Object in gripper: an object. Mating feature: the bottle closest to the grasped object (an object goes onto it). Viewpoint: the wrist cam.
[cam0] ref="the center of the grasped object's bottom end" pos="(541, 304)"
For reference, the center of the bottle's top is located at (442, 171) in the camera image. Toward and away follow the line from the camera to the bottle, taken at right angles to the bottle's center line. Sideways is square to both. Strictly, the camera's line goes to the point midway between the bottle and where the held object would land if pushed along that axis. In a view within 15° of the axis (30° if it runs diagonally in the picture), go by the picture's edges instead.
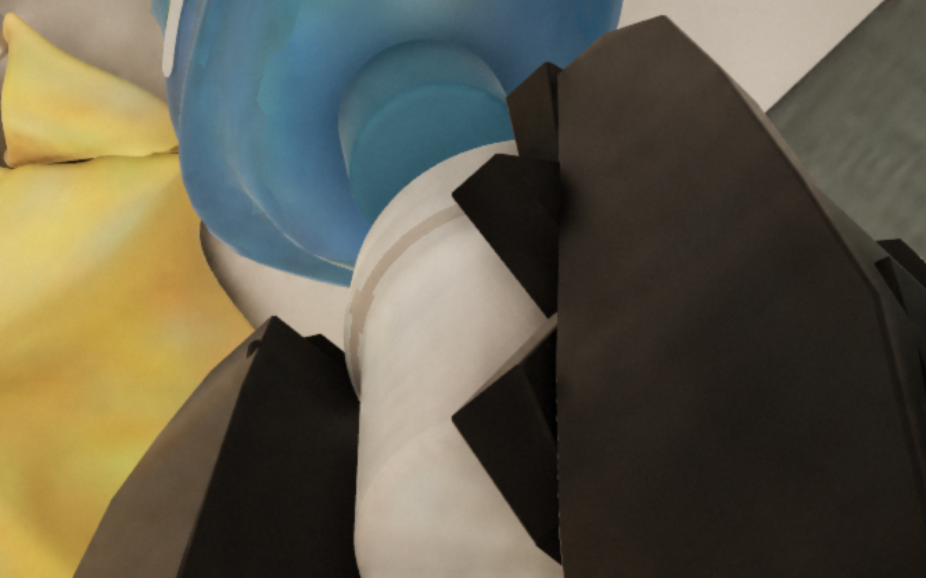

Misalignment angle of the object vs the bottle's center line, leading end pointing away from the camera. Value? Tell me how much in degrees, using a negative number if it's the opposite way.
-1
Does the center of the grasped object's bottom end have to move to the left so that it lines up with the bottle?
yes
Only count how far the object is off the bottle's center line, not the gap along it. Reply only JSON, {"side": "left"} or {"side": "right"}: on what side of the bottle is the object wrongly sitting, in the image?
{"side": "right"}
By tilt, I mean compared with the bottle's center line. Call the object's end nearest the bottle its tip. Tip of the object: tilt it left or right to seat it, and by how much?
Left by 13°
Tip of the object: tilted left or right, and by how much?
Right by 13°
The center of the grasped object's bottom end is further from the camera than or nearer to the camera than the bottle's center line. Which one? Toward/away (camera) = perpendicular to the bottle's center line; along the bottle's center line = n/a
nearer
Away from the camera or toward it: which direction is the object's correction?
Away from the camera.
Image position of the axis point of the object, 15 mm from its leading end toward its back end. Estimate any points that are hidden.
(538, 450)
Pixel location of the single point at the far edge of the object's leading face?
(599, 450)
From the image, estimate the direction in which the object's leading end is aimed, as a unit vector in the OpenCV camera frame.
[0.07, -0.44, 0.89]
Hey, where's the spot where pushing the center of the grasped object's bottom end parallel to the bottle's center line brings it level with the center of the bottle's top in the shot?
(474, 148)
